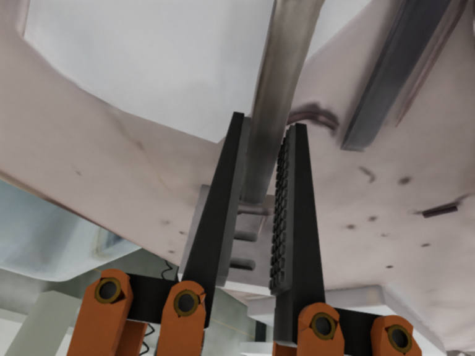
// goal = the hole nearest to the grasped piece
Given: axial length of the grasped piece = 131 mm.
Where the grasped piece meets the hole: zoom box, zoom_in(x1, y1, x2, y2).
zoom_in(140, 50, 340, 250)
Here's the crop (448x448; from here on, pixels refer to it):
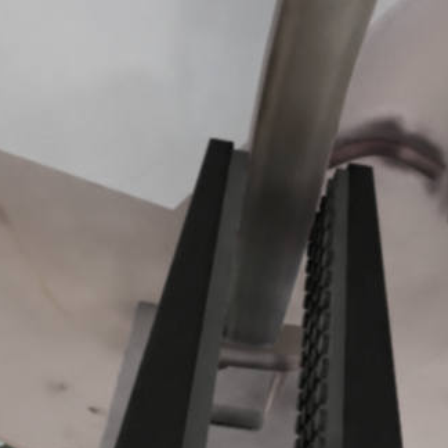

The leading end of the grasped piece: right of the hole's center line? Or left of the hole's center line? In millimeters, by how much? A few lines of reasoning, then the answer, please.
Leading end at (223, 410), hole at (212, 414)
Gap along the axis ≈ 3.1 mm
Pushed straight in, it lands at (222, 415)
Its miss has a component of 9.8 px right
Scale that way ≈ 3.43 px/mm
Offset = 9.8 / 3.43 = 2.9 mm
So: Right, 2.9 mm

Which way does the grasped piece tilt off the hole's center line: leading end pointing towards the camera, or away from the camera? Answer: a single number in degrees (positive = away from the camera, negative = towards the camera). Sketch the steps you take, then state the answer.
If it were straight, the grasped piece would be seen about 28° from end-on
It's seen about 35° from end-on
Its back end leans 35 - 28 = 7° away from the camera, so its leading end points towards the camera
So: -7

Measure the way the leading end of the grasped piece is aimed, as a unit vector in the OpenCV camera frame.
[-0.13, 0.72, 0.68]
